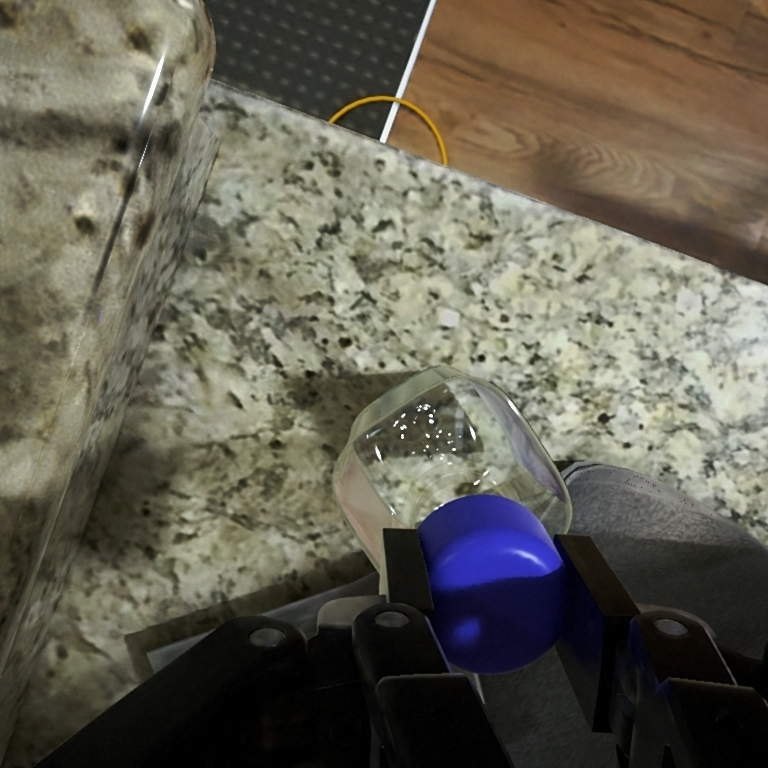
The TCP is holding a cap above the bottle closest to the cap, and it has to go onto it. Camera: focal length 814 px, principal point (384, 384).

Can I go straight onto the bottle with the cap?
No. Swing the cap's rear end 4° left and 11° up in the image, pivoting on its leading end. Then push it straight on.
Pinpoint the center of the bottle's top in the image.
(467, 535)
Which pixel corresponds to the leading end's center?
(478, 563)
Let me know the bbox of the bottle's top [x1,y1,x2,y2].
[413, 482, 521, 588]
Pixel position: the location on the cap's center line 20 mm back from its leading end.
(496, 611)
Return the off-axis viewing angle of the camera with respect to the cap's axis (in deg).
28°
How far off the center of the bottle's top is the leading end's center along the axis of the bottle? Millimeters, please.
Hard to tell when looking along the axis: probably 19 to 40 mm. A look from the side would settle it.
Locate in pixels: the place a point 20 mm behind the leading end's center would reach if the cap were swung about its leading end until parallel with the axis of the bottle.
(489, 592)
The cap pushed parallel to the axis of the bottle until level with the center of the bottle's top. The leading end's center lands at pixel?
(469, 537)
